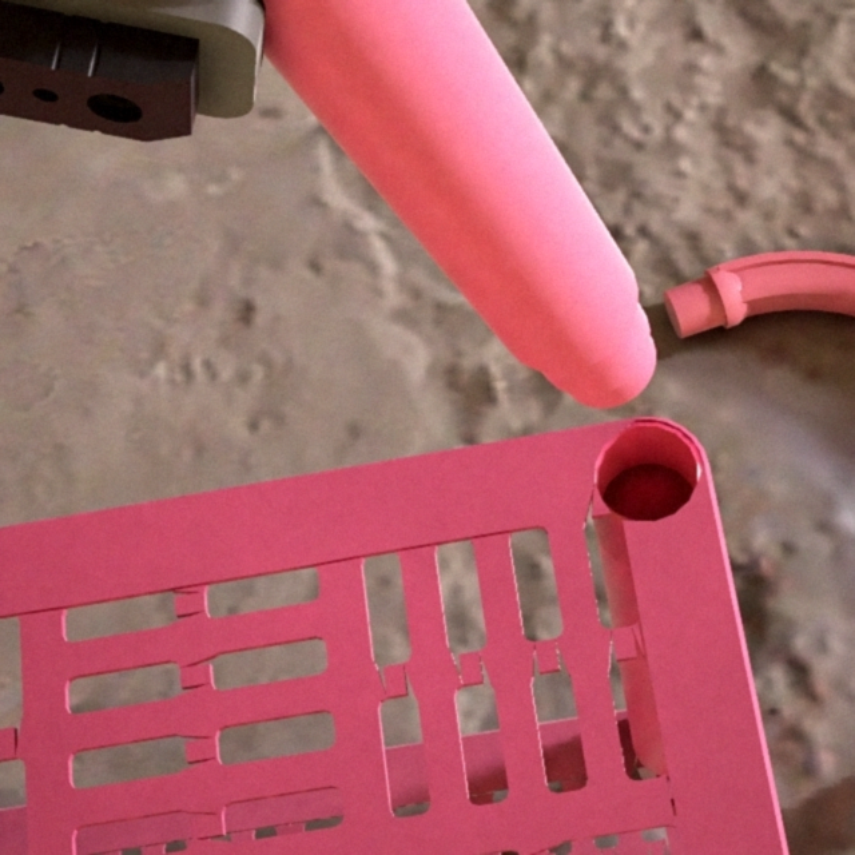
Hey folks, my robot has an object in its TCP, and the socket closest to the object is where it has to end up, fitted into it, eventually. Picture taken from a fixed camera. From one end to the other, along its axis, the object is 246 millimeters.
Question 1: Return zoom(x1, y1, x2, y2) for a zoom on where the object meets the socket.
zoom(355, 170, 855, 670)
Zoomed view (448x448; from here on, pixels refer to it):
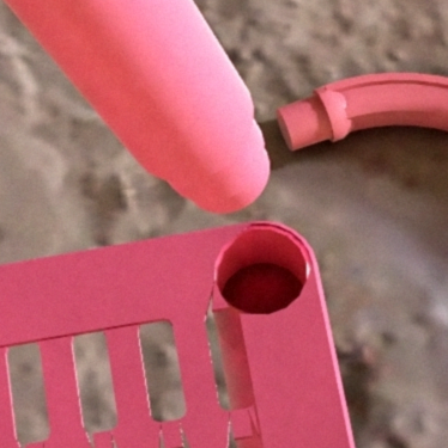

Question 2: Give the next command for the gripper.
Tilt the object's upper end 13° right, pivoting on its lower end. Shift the object 5.1 mm right. Then slide it straight in.
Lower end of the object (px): (226, 172)
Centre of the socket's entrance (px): (260, 271)
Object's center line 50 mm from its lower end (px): (146, 61)
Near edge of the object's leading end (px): (230, 212)
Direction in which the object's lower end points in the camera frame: [0.36, 0.36, 0.86]
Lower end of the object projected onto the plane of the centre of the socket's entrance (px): (238, 272)
